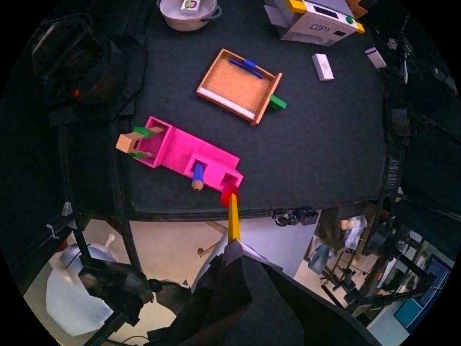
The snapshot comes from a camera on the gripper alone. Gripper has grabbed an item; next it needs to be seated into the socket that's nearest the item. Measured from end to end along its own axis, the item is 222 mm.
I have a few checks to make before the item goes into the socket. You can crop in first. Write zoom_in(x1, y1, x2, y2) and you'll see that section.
zoom_in(160, 140, 260, 240)
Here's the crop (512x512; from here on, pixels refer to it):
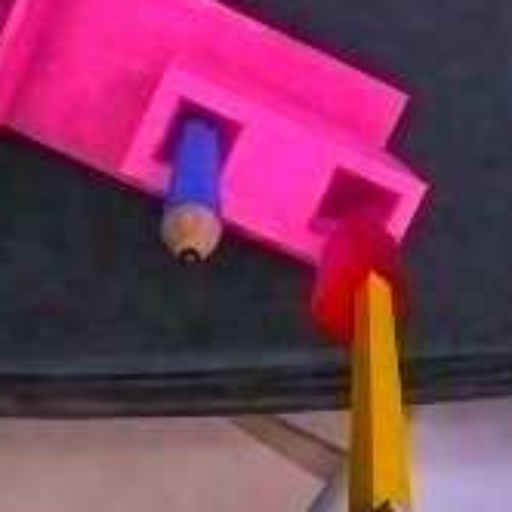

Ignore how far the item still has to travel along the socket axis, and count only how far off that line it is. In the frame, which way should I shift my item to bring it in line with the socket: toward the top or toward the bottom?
top

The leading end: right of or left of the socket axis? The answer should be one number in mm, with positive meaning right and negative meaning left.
0

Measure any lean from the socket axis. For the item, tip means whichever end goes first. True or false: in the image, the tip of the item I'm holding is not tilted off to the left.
True

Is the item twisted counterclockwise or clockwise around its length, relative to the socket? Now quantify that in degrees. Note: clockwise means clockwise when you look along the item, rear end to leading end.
clockwise, 11 deg

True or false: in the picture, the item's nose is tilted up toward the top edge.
False

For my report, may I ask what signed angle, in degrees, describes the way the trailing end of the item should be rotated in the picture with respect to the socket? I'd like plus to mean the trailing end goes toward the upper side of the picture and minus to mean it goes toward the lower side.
-2°

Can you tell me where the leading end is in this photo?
(359, 242)

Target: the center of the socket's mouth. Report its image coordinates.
(352, 213)

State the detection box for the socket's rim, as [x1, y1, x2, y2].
[303, 165, 401, 260]

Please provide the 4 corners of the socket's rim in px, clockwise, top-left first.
(336, 165), (401, 195), (368, 260), (303, 231)

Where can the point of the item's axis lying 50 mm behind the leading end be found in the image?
(358, 295)

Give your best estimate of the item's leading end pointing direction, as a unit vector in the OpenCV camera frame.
[0.00, -0.15, 0.99]

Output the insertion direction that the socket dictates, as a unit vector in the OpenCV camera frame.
[-0.18, -0.19, 0.97]

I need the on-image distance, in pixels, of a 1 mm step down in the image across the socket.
3.3

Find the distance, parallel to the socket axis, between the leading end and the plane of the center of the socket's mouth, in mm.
Hard to tell from this far: probably 0 to 26 mm. A closer look would settle it.

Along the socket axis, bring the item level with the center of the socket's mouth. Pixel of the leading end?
(351, 230)
